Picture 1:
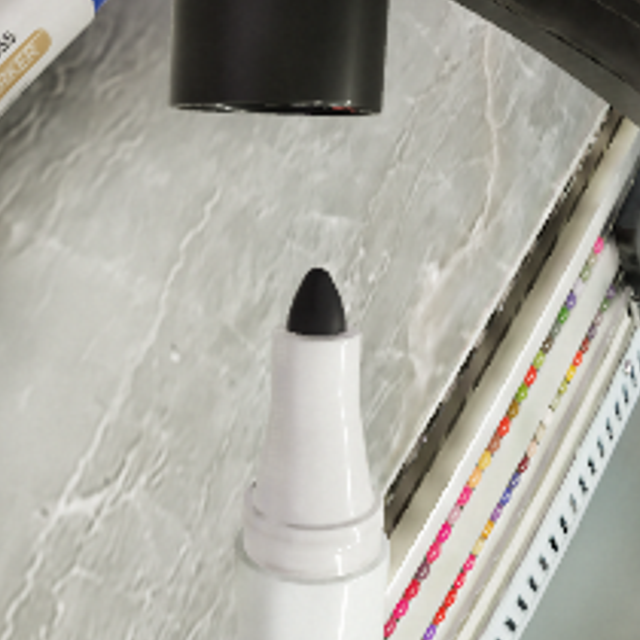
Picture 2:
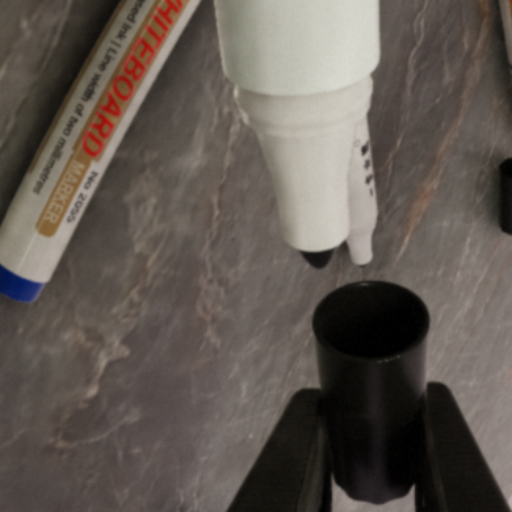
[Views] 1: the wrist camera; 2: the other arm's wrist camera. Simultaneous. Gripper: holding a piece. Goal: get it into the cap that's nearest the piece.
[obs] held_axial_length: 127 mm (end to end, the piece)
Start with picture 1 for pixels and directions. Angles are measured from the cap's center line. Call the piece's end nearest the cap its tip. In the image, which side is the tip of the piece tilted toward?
Left
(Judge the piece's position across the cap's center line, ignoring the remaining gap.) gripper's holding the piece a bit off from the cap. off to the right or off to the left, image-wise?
to the right
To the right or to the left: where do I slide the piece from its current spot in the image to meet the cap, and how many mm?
To the left, 3.6 mm
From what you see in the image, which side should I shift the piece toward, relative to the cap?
The left
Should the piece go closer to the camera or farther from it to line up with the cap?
Closer
